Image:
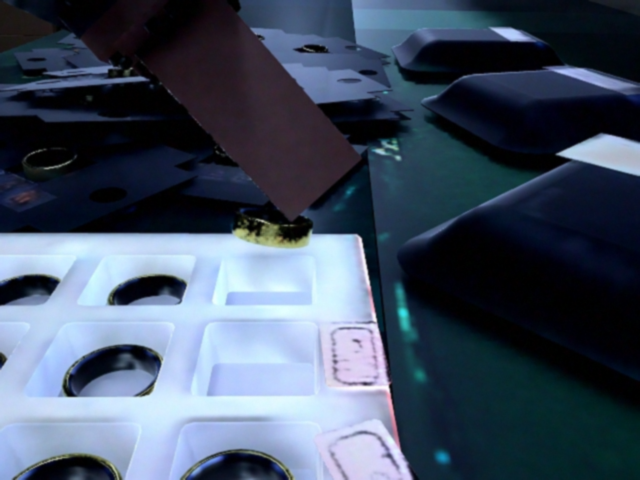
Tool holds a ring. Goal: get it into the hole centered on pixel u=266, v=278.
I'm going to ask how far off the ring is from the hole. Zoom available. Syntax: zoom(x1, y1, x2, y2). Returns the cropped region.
zoom(150, 170, 330, 350)
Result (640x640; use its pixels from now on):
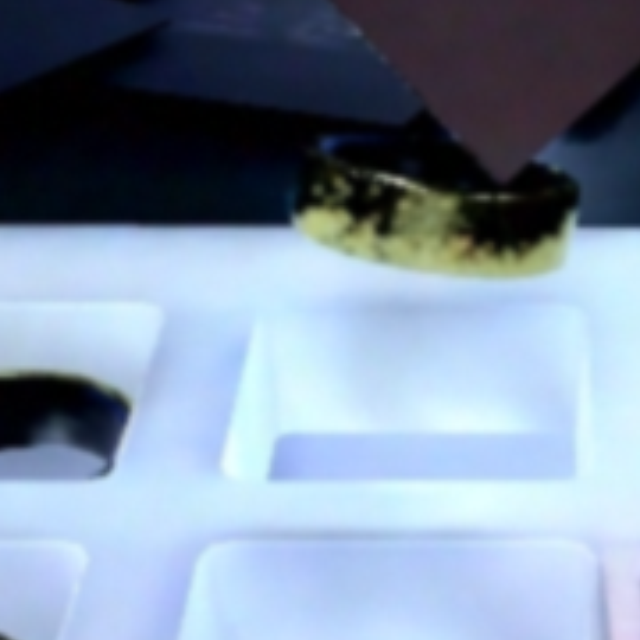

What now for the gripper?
Swing the ring's top 10° left and 14° toward the camera, pivoting on its bottom. Shift the ring 1.5 mm left and 13.5 mm toward the camera. Then push it straight in.

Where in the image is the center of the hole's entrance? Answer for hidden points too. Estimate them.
[415, 386]

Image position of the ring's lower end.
[430, 244]

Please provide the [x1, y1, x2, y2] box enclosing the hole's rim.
[221, 305, 589, 479]

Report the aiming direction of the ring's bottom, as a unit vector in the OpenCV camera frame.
[-0.16, 0.97, 0.20]

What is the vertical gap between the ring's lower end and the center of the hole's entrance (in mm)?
5.9 mm

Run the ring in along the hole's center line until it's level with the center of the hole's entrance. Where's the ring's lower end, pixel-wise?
[431, 306]

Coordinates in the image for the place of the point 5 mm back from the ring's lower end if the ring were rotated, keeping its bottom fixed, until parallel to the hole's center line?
[429, 190]

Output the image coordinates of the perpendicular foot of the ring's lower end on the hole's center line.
[413, 322]
